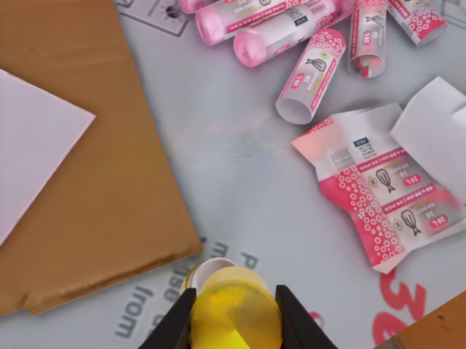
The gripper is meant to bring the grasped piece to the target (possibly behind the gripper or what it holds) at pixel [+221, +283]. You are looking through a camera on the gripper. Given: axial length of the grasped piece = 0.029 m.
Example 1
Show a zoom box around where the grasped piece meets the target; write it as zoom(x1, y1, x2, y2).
zoom(180, 189, 340, 349)
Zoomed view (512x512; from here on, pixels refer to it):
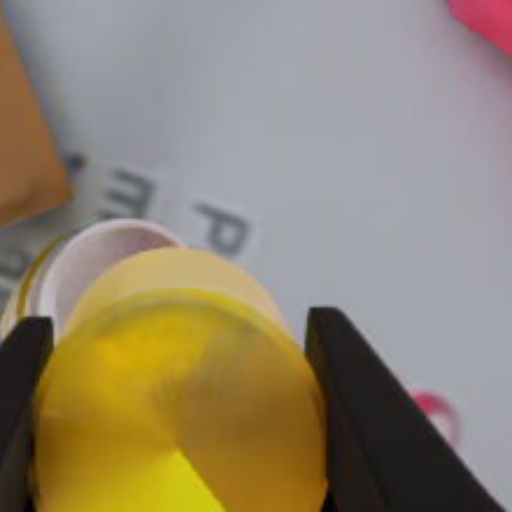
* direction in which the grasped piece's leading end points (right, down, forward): [0.00, 0.14, 0.99]
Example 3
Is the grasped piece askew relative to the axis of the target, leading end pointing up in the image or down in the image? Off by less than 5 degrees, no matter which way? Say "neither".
up
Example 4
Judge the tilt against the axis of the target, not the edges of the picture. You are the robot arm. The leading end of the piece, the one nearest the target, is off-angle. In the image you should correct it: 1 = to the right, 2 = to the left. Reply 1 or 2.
2
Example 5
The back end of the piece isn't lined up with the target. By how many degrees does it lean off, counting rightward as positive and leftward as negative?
-9°
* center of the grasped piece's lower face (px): (175, 368)
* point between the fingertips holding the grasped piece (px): (177, 361)
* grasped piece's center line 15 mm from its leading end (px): (176, 404)
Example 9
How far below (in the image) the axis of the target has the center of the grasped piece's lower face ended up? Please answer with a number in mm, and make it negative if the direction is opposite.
7.1
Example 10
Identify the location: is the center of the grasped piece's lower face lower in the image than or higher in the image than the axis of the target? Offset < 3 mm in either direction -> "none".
lower
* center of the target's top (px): (132, 303)
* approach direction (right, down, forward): [-0.17, 0.35, 0.92]
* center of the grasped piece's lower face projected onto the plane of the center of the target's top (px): (164, 368)
